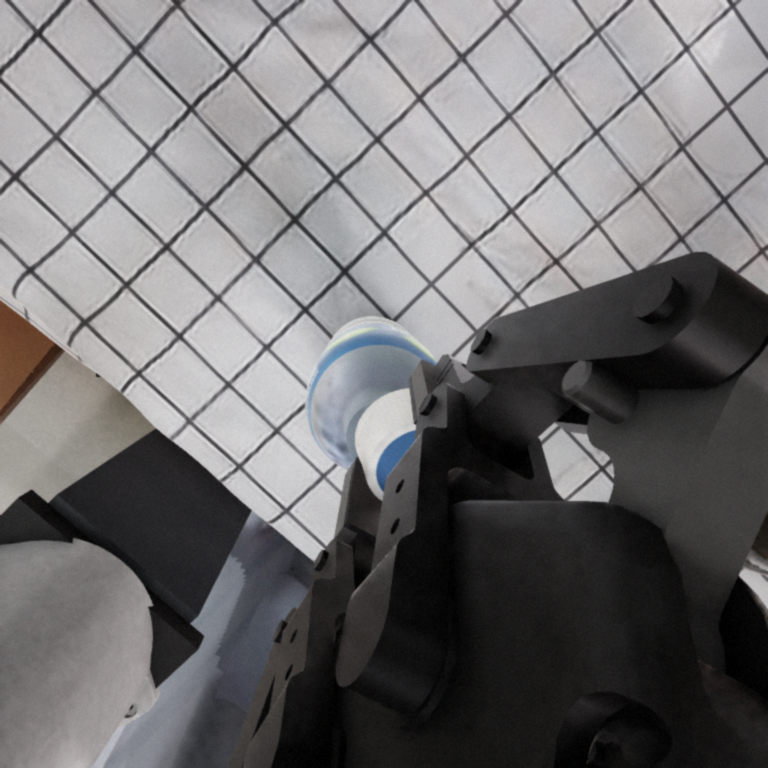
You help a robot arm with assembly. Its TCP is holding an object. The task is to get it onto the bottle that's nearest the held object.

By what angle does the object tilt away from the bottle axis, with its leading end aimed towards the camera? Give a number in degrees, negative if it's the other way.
18
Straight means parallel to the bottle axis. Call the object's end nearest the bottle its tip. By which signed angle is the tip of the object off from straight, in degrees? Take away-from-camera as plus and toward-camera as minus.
-18°
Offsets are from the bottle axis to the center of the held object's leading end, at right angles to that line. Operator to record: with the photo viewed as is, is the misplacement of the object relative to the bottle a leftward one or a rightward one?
Rightward
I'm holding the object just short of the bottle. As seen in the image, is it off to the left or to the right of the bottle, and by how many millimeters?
To the right, 8 mm
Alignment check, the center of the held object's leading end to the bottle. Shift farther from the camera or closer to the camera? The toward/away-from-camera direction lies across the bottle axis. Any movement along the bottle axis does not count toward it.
farther
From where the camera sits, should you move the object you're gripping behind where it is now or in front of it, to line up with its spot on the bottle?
Behind
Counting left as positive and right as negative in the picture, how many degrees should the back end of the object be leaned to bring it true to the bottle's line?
5°
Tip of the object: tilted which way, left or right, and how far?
5° to the left
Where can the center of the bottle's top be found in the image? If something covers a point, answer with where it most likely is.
[382, 437]
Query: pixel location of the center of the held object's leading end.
[406, 434]
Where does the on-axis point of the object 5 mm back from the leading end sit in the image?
[410, 443]
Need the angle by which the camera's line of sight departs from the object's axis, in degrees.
35
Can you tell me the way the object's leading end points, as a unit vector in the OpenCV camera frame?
[-0.20, -0.45, 0.87]
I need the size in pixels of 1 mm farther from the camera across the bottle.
2.8
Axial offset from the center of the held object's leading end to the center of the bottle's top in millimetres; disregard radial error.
21 mm
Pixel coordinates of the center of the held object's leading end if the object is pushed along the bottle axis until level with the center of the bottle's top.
[401, 417]
